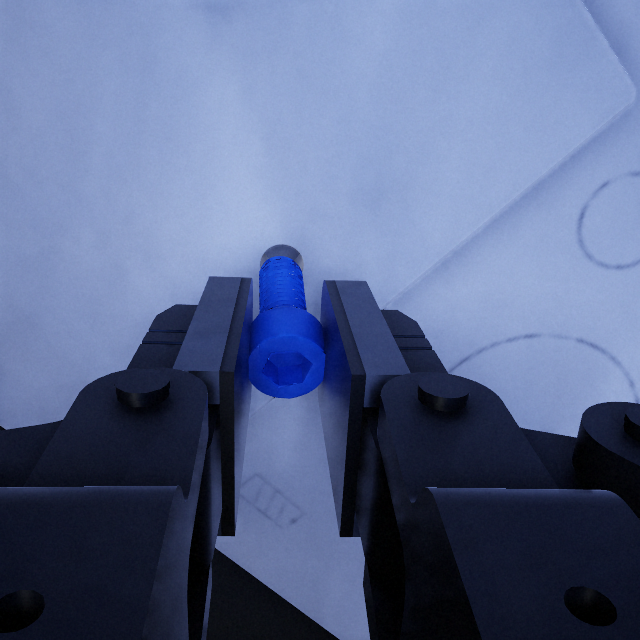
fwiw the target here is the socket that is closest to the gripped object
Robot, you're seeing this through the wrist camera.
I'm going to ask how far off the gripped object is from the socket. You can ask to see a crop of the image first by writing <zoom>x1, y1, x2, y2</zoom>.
<zoom>190, 200, 370, 380</zoom>
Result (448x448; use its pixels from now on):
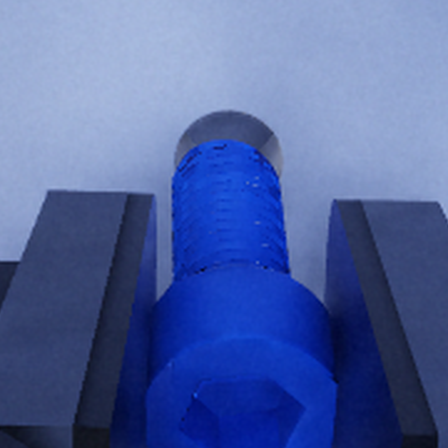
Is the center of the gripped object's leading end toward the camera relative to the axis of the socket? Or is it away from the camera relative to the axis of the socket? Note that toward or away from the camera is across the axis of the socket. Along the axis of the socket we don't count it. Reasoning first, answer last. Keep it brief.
Leading end at (226, 185), socket at (228, 163)
Gap along the axis ≈ 11.1 mm
Pushed straight in, it lands at (227, 139)
Its miss has a component of 23.5 px toward the camera
Scale that way ≈ 11.26 px/mm
Offset = 23.5 / 11.26 = 2.1 mm
Answer: Toward
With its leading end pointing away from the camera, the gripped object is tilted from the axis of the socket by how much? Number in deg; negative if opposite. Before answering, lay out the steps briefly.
If it were straight, the gripped object would be seen about 20° from end-on
It's seen about 31° from end-on
Its back end leans 31 - 20 = 11° away from the camera, so its leading end points toward the camera
Answer: -11
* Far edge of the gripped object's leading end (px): (224, 231)
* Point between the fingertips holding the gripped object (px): (242, 376)
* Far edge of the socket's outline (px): (228, 212)
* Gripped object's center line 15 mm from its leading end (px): (234, 296)
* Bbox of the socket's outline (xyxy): [175, 112, 281, 212]
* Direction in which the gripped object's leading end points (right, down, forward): [-0.09, -0.58, 0.81]
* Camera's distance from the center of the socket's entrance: 13.0 cm
